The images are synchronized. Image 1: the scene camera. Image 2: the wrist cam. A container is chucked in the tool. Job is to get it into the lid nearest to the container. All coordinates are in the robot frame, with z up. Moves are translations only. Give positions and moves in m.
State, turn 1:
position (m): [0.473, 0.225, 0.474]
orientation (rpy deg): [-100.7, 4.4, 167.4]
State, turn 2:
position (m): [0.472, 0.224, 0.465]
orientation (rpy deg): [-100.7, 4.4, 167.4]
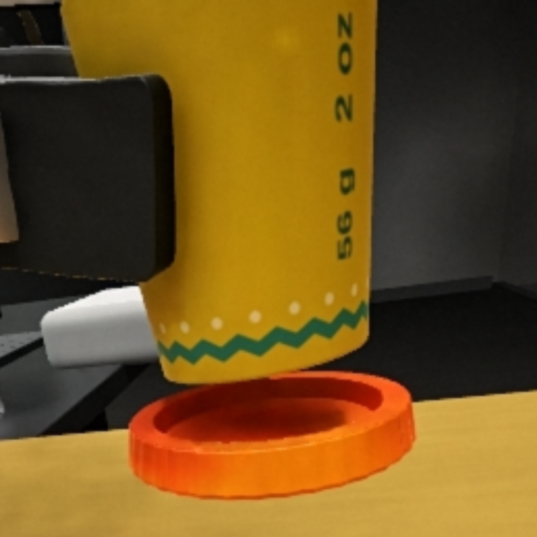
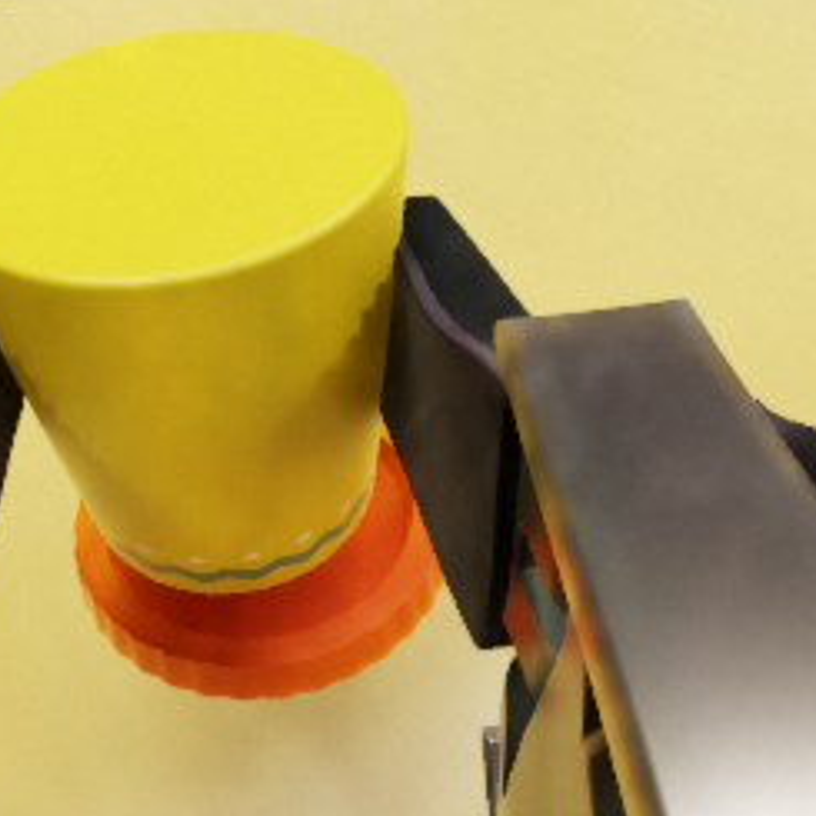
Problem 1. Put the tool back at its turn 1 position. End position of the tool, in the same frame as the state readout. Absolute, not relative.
[0.473, 0.225, 0.474]

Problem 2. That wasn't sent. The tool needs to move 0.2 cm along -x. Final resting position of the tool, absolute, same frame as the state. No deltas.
[0.470, 0.224, 0.465]
